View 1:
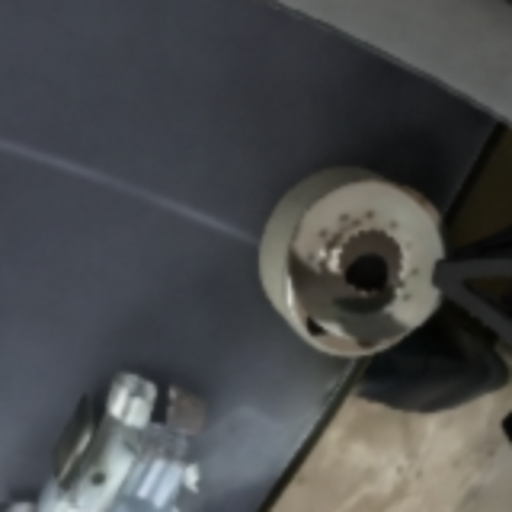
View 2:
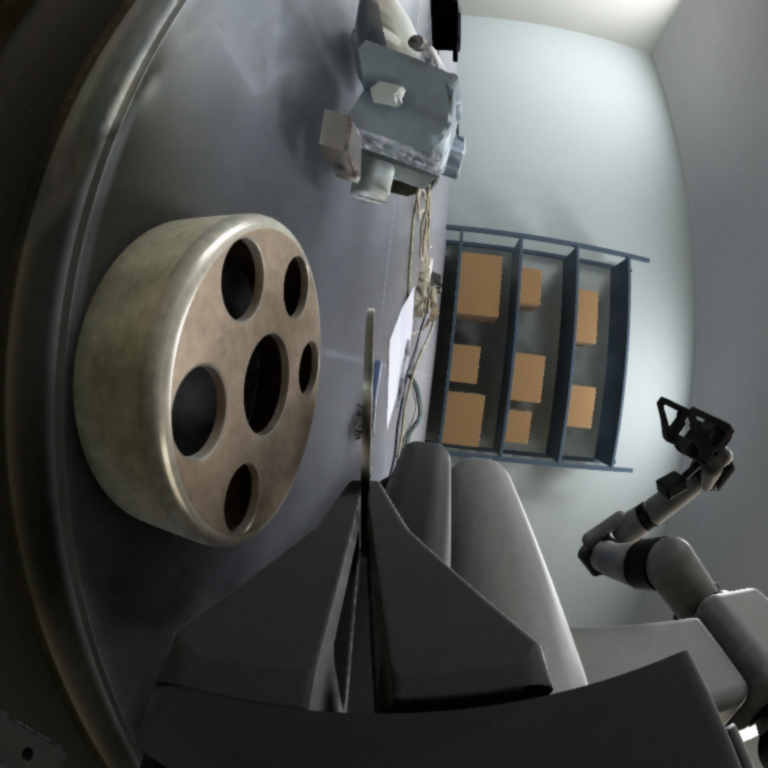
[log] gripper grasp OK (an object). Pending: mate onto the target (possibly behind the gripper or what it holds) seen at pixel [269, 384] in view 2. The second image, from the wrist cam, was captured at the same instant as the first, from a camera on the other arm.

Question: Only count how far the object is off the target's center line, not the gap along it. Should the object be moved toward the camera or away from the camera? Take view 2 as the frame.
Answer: toward the camera
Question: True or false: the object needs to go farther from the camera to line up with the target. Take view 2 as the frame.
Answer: False
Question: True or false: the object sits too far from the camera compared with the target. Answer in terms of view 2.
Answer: True
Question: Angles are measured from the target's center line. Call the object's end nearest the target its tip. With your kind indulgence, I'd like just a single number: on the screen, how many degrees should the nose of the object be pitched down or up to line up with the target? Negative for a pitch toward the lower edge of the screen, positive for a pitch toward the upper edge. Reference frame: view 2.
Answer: +6.3°
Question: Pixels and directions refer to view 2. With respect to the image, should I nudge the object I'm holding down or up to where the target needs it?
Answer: up
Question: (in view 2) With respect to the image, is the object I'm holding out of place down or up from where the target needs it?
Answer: down
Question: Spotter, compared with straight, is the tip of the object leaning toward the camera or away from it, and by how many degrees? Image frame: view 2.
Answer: Toward the camera, 9.6°
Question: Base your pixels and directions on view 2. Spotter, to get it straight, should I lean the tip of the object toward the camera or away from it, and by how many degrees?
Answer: Away from the camera, 9.6°
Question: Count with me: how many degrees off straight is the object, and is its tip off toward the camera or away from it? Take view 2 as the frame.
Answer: 9.6 degrees, toward the camera.
